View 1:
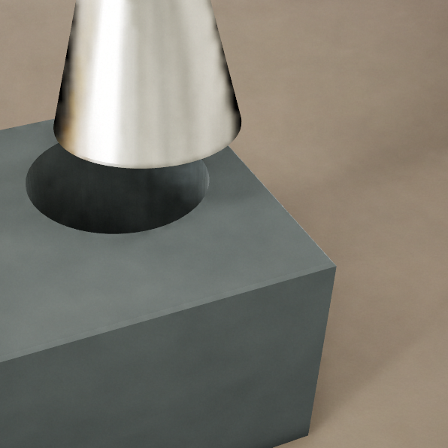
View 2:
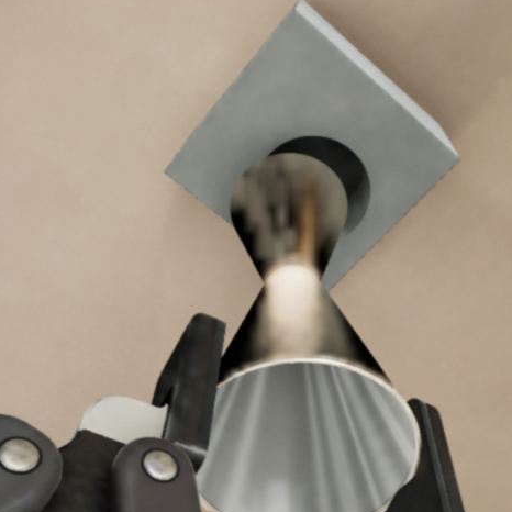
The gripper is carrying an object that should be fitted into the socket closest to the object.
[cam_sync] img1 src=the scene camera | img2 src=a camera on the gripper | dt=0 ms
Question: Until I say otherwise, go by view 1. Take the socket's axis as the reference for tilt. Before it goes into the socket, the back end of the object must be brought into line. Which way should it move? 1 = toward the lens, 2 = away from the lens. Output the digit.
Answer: 1
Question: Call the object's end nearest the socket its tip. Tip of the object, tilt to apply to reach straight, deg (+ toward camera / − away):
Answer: -5.4°
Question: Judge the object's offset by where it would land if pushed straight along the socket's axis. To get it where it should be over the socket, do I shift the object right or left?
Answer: left
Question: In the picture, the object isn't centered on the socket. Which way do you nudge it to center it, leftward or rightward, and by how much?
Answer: Leftward, 6.8 mm
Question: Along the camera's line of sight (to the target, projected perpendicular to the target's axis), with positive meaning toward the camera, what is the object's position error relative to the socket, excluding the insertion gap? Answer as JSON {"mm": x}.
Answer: {"mm": 3.5}
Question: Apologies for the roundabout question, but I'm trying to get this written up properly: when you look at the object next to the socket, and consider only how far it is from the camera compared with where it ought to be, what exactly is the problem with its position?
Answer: It's too close to the camera
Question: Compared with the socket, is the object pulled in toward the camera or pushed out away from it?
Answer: Pulled in
